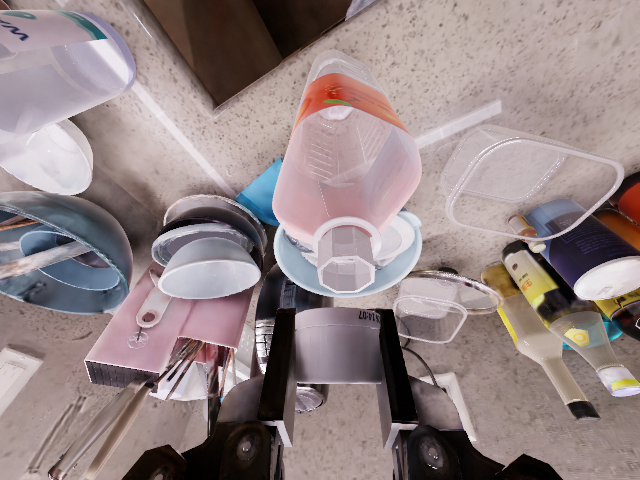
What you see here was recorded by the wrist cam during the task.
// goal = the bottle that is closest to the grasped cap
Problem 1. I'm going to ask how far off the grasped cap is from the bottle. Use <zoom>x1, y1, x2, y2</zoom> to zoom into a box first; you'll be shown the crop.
<zoom>250, 200, 450, 400</zoom>
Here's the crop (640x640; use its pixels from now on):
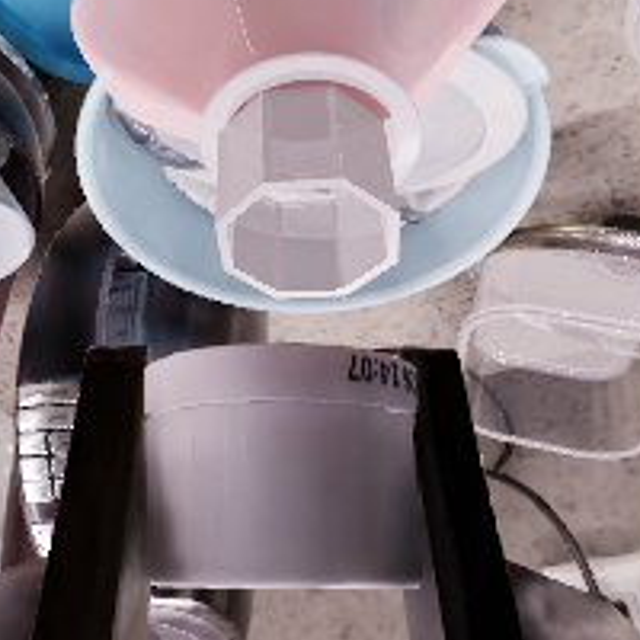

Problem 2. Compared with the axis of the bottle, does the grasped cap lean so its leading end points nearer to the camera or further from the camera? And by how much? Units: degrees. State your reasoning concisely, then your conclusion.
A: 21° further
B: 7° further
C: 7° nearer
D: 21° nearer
If it were straight, the grasped cap would be seen about 58° from end-on
It's seen about 79° from end-on
Its rear end leans 79 - 58 = 21° further from the camera, so its leading end points nearer to the camera
So: D

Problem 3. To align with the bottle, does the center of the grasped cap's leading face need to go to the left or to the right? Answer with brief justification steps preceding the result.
Leading end at (279, 373), bottle at (308, 243)
Gap along the axis ≈ 19.7 mm
Pushed straight on, it lands at (276, 243)
Its miss has a component of 31.7 px to the left
Scale that way ≈ 7.5 px/mm
Offset = 31.7 / 7.5 = 4.2 mm
So: Right

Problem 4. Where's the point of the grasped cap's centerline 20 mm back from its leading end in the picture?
(284, 567)

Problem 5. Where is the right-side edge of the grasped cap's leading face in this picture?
(417, 372)

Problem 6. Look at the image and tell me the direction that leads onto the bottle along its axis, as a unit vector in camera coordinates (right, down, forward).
[0.03, -0.67, 0.74]

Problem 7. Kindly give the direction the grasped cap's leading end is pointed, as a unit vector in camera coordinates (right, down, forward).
[0.01, -0.88, 0.47]
